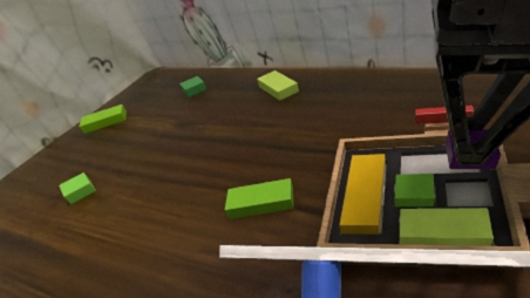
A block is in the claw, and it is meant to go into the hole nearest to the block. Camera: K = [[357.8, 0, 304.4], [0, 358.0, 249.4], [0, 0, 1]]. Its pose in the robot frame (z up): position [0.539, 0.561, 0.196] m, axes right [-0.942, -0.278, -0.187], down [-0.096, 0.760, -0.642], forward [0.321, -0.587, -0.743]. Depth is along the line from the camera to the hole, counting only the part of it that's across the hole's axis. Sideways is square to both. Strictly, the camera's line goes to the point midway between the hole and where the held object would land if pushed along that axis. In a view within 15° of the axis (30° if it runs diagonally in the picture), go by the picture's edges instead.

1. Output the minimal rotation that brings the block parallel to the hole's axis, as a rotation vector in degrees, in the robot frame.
[0, 5, 0]
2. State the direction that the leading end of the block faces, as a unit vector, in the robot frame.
[0.09, 0.00, -1.00]
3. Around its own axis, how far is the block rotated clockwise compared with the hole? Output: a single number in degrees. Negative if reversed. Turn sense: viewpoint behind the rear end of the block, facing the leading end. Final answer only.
-2.2
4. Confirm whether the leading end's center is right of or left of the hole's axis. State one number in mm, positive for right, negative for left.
-3.6
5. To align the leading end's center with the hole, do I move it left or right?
right
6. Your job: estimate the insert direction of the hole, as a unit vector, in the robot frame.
[0.00, 0.00, -1.00]
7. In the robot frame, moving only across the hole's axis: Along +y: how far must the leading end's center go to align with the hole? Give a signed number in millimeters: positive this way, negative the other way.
-6.2
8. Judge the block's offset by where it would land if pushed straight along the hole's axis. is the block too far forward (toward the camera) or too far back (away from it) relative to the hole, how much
too far forward, 6.6 mm
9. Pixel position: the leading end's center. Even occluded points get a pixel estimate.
(469, 156)
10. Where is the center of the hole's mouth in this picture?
(468, 192)
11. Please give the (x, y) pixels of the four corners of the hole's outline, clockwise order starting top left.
(444, 179), (488, 178), (493, 206), (447, 206)
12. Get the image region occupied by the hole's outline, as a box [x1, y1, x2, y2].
[444, 178, 493, 206]
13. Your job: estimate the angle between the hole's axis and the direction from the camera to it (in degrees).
49.3°
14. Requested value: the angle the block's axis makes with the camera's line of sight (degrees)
54.8°
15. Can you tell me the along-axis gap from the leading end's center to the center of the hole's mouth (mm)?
35.2 mm
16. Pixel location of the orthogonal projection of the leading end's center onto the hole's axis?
(476, 150)
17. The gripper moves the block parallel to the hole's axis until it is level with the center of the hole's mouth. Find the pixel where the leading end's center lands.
(461, 197)
